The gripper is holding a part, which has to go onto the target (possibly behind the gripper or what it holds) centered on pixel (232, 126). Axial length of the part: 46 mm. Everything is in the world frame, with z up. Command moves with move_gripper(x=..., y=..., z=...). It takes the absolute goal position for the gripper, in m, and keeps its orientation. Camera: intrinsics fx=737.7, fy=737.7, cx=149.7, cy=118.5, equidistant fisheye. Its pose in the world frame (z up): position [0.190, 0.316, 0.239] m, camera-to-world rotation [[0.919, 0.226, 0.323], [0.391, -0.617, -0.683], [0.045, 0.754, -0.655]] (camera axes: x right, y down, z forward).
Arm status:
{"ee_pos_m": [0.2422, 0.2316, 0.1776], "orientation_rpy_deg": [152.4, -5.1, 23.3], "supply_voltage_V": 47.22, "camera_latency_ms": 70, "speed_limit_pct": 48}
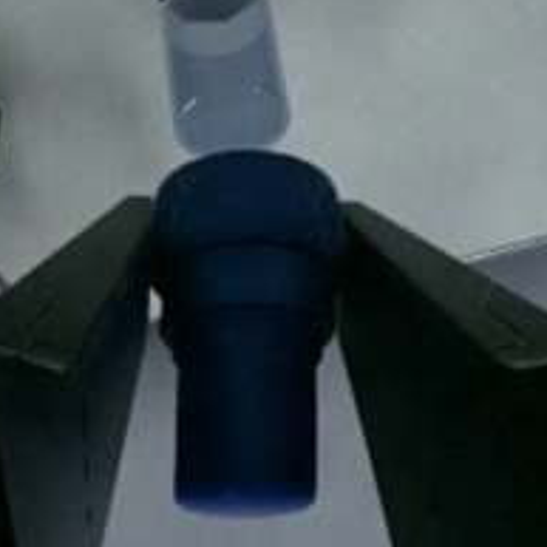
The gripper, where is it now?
[0.2422, 0.2316, 0.1776]

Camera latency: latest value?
70 ms

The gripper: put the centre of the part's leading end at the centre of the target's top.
move_gripper(x=0.2444, y=0.2278, z=0.1583)
